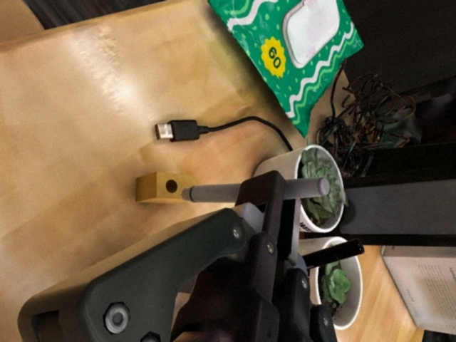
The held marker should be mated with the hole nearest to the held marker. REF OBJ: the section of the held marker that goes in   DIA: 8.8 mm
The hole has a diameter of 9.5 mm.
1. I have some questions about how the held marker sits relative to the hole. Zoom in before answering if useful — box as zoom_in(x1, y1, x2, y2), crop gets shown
zoom_in(130, 150, 230, 250)
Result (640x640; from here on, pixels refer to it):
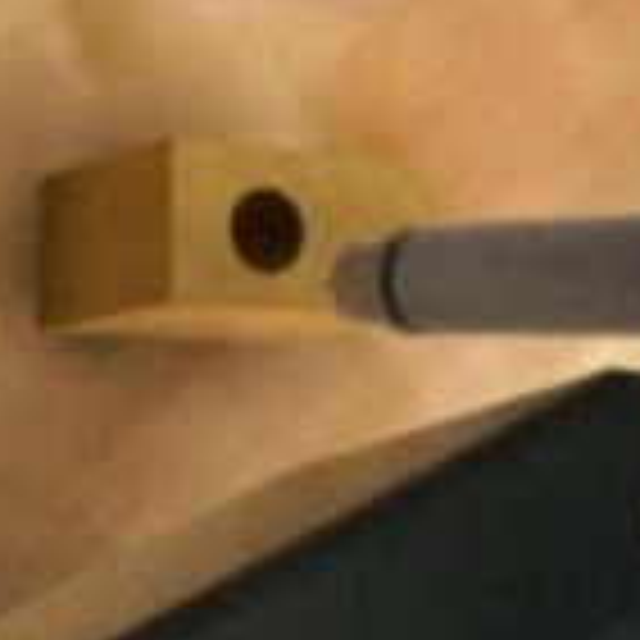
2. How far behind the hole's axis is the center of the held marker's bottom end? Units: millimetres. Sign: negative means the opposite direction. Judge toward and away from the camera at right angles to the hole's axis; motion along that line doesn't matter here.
-4.4
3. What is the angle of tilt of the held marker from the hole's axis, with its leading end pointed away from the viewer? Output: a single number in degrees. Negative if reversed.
-0.5
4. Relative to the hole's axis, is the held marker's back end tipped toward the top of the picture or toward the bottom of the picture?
down
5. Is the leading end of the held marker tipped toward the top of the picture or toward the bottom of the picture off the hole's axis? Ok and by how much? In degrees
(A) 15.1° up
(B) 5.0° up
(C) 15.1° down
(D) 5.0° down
B
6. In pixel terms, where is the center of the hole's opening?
(267, 230)
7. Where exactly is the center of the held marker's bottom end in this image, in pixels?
(321, 286)
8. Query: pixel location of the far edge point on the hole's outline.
(303, 223)
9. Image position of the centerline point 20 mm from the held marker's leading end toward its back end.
(446, 279)
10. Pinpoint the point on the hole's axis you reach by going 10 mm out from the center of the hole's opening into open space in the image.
(320, 217)
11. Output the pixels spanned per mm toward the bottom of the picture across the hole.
9.4
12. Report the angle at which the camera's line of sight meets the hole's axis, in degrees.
33.8°
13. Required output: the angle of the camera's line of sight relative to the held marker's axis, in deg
35.8°
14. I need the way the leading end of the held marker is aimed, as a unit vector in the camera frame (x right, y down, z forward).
[-0.69, 0.08, 0.71]
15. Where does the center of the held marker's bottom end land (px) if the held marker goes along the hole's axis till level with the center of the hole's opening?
(247, 301)
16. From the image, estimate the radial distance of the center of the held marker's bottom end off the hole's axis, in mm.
8.1 mm
